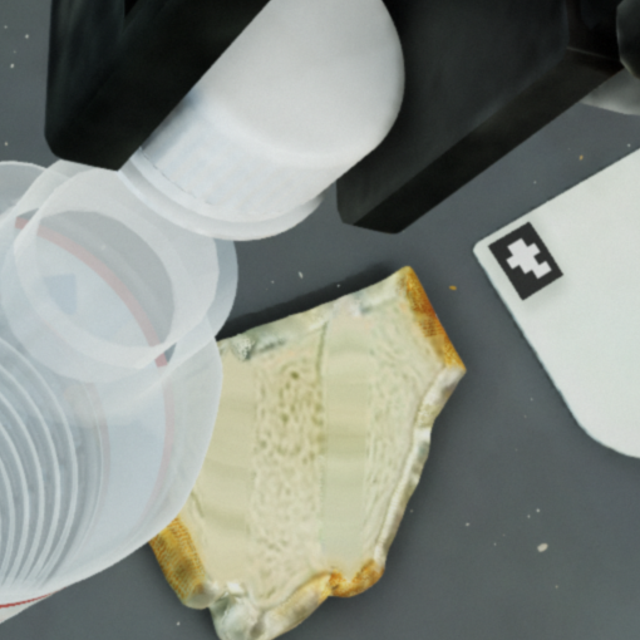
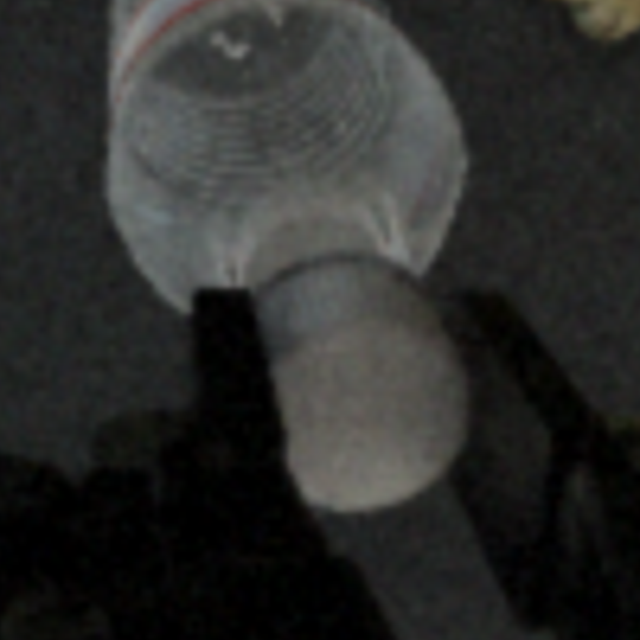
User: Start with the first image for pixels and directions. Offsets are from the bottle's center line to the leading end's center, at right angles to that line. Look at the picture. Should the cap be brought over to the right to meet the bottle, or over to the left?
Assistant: right

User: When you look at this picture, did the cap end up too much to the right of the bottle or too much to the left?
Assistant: left

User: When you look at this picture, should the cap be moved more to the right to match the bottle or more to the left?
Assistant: right

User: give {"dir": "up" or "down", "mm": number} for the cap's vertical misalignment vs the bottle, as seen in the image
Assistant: {"dir": "up", "mm": 4.3}

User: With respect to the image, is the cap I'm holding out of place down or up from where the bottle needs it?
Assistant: up

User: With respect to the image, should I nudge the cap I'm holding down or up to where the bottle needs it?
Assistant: down
